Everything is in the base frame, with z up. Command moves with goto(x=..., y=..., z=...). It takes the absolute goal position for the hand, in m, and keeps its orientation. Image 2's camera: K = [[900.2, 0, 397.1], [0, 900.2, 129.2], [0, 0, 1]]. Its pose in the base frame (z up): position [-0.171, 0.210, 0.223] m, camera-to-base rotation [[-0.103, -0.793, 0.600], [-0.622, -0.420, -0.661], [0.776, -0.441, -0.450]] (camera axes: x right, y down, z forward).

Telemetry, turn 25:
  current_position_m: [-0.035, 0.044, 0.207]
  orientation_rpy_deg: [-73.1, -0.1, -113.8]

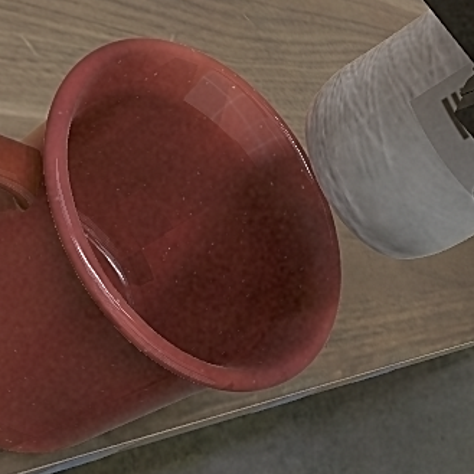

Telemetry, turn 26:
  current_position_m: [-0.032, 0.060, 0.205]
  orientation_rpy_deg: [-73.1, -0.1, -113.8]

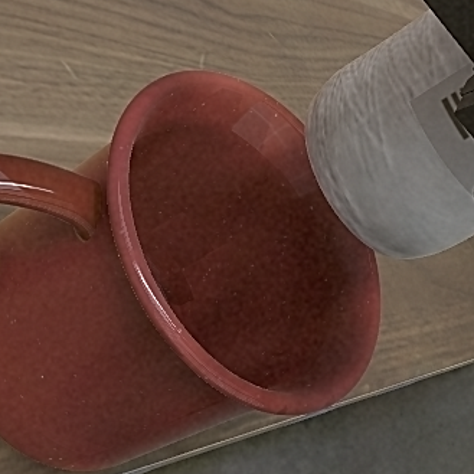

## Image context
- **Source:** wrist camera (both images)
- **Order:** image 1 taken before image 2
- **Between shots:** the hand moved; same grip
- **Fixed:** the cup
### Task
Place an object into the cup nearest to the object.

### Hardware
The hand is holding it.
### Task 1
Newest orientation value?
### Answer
[-73.1, -0.1, -113.8]
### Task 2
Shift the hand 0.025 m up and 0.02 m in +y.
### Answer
goto(x=-0.032, y=0.080, z=0.230)
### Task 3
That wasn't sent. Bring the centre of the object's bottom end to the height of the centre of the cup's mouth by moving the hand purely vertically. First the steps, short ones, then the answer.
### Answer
Now at [-0.032, 0.060, 0.205]
Move by [0.000, 0.000, -0.030]
x: -0.032 + 0.000 = -0.032
y: 0.060 + 0.000 = 0.060
z: 0.205 - 0.030 = 0.175
=> goto(x=-0.032, y=0.060, z=0.175)
